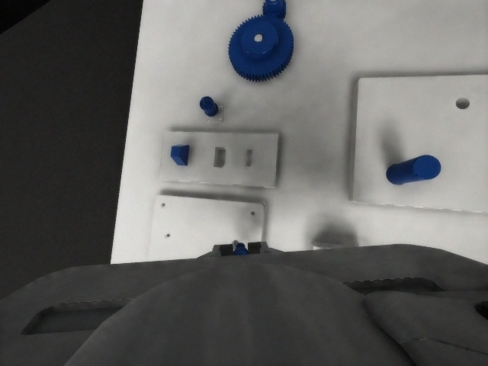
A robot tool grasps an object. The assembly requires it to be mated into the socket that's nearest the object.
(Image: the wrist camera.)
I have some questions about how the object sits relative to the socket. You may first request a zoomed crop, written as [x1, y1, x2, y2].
[190, 200, 290, 300]
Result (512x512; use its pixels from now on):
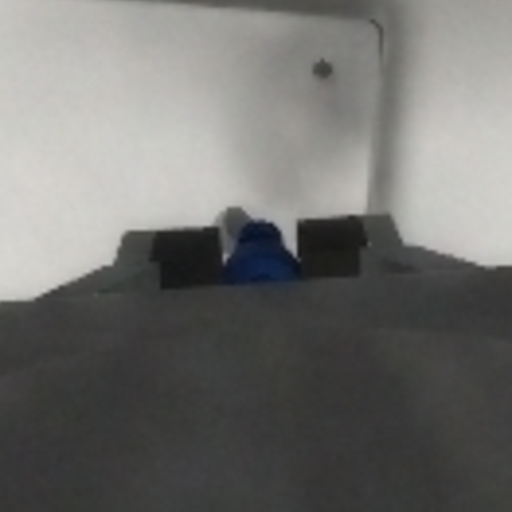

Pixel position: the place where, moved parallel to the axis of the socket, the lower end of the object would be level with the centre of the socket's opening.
(270, 232)

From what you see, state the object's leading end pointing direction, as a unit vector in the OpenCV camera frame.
[-0.03, 0.01, 1.00]

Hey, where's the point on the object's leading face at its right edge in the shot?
(284, 242)

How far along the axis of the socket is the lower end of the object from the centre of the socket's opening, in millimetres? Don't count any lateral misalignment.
9.1 mm

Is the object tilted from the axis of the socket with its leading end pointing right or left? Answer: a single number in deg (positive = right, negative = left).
-13

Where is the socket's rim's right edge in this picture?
(256, 232)

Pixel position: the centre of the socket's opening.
(233, 231)

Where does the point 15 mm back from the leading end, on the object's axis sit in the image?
(261, 270)

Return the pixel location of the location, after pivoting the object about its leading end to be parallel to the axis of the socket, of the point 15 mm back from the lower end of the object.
(240, 262)

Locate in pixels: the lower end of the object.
(260, 242)

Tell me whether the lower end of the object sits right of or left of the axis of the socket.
Right

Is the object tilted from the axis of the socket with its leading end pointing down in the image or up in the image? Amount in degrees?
4° up

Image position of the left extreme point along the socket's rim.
(211, 230)

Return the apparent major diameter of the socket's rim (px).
47

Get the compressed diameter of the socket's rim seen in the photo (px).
44
